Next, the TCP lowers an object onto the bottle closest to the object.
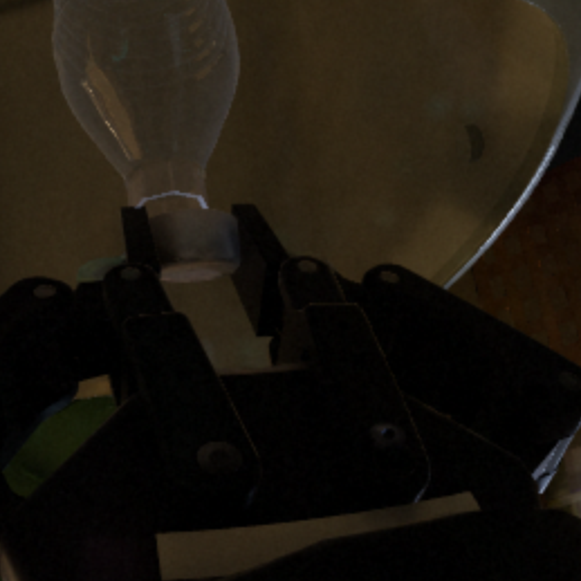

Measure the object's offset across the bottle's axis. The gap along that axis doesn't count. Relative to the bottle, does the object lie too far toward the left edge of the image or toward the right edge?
It lies too far toward the right edge.
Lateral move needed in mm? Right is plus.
-5 mm
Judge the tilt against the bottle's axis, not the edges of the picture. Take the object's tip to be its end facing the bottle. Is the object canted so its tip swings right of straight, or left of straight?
Right
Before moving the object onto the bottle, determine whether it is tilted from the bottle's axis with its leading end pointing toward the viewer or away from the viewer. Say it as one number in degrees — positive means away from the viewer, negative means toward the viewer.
-10
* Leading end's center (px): (189, 223)
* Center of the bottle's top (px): (169, 212)
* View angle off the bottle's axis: 61°
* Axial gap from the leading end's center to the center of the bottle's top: 4 mm
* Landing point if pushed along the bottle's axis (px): (187, 212)
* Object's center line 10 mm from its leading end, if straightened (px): (193, 255)
